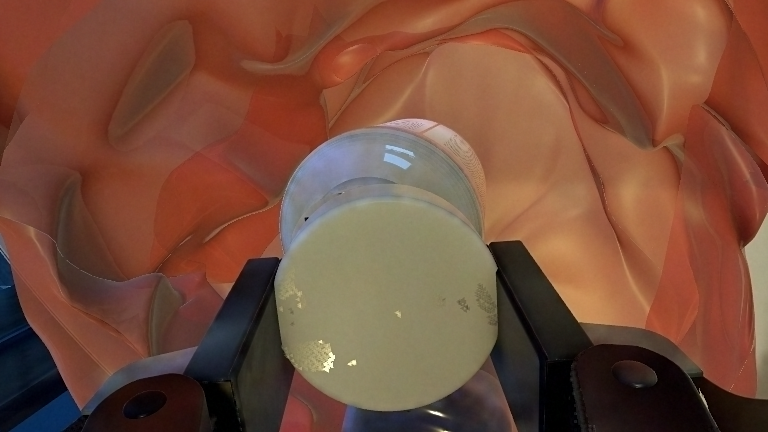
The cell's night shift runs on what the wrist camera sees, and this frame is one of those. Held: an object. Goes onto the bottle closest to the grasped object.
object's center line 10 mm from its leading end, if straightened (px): (375, 306)
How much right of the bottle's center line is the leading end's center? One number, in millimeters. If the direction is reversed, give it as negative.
+10.4
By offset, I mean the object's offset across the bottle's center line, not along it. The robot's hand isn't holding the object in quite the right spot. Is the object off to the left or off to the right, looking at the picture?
It's off to the right.
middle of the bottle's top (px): (355, 260)
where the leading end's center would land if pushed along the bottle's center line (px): (401, 261)
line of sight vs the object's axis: 21°
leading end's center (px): (387, 285)
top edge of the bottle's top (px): (354, 191)
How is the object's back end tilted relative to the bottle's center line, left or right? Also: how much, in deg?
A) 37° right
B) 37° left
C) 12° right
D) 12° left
C
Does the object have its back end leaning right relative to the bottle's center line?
yes
